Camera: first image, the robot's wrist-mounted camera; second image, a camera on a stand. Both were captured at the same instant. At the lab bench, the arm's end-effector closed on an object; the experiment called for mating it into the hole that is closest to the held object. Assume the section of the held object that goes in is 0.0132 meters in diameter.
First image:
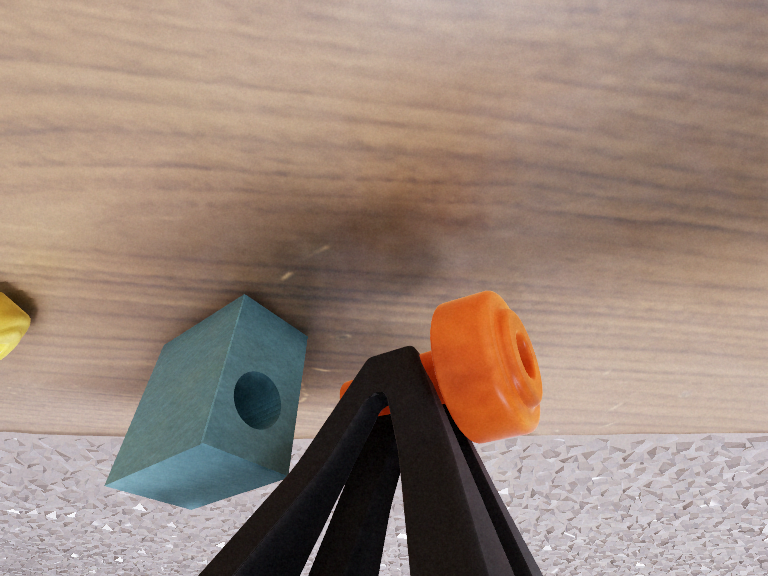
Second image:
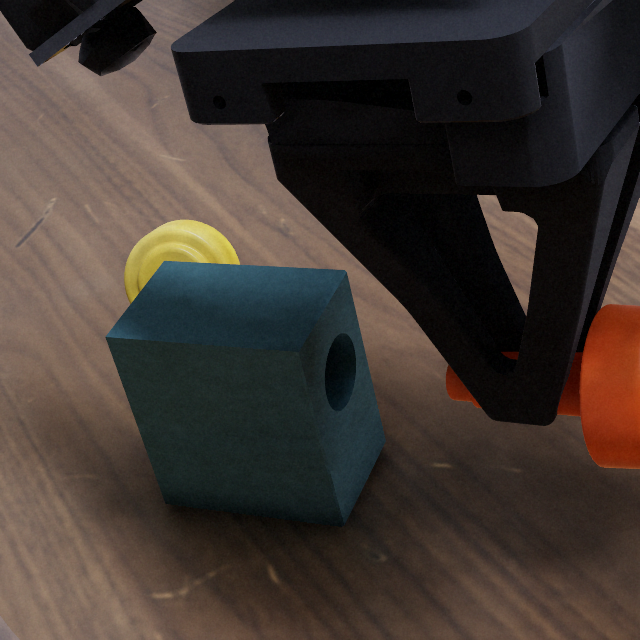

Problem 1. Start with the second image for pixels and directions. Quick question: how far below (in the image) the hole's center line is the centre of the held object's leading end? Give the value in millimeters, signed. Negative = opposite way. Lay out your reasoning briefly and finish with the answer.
Leading end at [454, 378], hole at [340, 372]
Gap along the axis ≈ 31.5 mm
Pushed straight in, it lands at [323, 367]
Its miss has a component of 3.0 px up in the image
Scale that way ≈ 4.31 px/mm
Offset = 3.0 / 4.31 = 0.7 mm
Answer: -0.7

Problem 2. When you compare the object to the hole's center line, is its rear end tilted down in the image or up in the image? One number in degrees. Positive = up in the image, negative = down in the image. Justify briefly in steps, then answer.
Leading end at [454, 378]
30 mm back along its center line: [585, 384]
If it were straight, that would be at [589, 389]
The difference has a component of 4.5 px up in the image
At about 4.76 px/mm, that's 4.5 / 4.76 = 0.9 mm
Its rear end leans asin(0.9 / 30) = 2° that way, so its leading end points down in the image
Answer: 2

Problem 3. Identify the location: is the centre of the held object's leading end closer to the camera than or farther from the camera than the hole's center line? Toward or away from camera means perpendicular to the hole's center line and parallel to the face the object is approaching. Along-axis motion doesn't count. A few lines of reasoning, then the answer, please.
The second image: leading end at [454, 378], hole at [340, 372]
The first image: leading end at [349, 398], hole at [258, 399]
Let g be the gap along the axis, d the offset away from the second image's camera, and s the offset downward in the second image
s ≈ -0.7 mm
In the second image it looks 24.9 mm out along the axis: 0.92 g + 0.39 d = 24.9
In the first image it looks 10.4 mm across the axis (down is positive): -0.99 d - 0.12 s = 10.4
Solving: g = 31.5 mm, d = -10.4 mm
Answer: closer

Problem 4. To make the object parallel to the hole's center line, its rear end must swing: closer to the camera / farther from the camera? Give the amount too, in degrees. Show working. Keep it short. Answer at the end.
Leading end at [454, 378]
30 mm back along its center line: [585, 384]
If it were straight, that would be at [589, 389]
The difference has a component of 3.6 px closer to the camera
At about 1.1 px/mm, that's 3.6 / 1.1 = 3.3 mm
Its rear end leans asin(3.3 / 30) = 6° that way, so its leading end points farther from the camera
Answer: 6 deg farther
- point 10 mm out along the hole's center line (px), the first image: [280, 389]
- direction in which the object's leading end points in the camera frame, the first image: [-0.83, 0.32, 0.46]
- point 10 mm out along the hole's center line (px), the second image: [380, 375]
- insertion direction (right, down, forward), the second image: [-0.91, -0.06, 0.41]
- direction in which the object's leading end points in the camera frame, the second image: [-0.87, -0.02, 0.50]
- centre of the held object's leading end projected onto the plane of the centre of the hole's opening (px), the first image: [272, 430]

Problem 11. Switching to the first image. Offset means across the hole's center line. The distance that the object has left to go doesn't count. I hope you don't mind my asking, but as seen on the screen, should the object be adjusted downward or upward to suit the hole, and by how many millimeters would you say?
Upward, 10.3 mm
